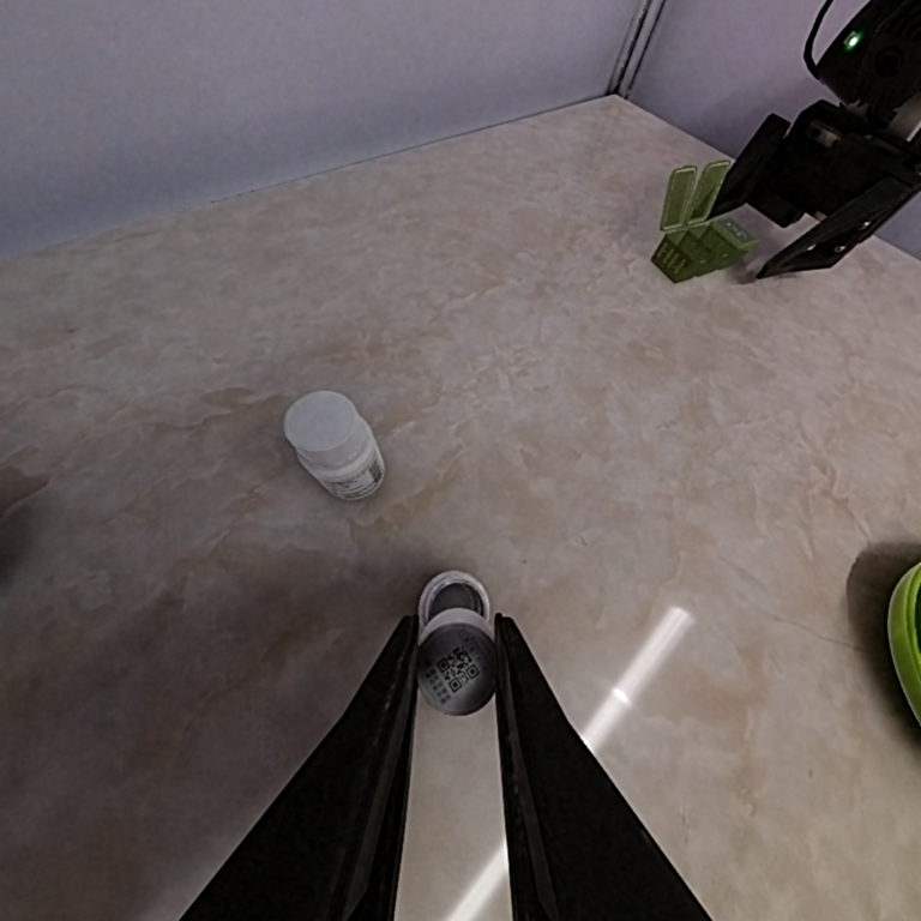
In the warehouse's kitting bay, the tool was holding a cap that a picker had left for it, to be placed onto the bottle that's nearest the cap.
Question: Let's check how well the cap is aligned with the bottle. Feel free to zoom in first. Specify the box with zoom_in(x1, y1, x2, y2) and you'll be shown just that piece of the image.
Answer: zoom_in(360, 600, 590, 830)
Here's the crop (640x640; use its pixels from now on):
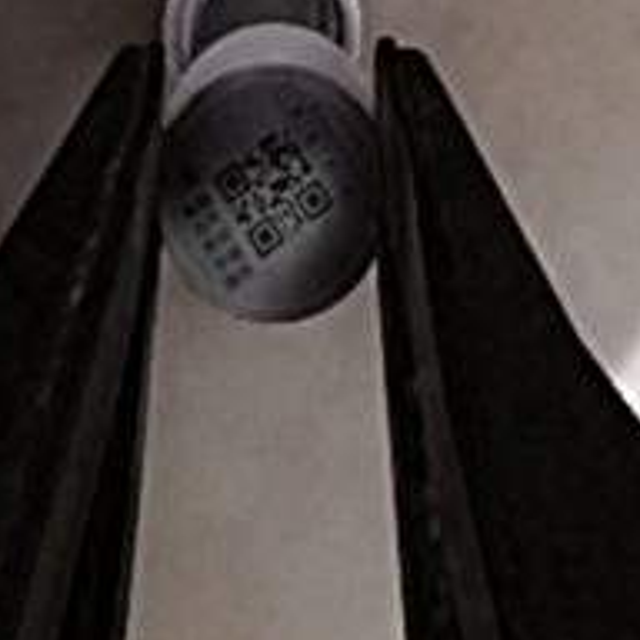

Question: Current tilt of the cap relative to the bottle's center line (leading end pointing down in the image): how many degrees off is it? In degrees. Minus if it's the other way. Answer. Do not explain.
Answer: -13

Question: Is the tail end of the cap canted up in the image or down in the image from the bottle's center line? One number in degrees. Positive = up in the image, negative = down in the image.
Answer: -13

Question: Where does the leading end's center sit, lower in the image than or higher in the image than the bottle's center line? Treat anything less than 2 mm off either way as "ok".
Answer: Lower

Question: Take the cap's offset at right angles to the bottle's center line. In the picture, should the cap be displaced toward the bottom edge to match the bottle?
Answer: No
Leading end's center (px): (274, 141)
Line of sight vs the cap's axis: 23°
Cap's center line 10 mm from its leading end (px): (273, 184)
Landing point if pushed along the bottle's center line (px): (271, 134)
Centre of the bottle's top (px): (273, 34)
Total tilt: 15°
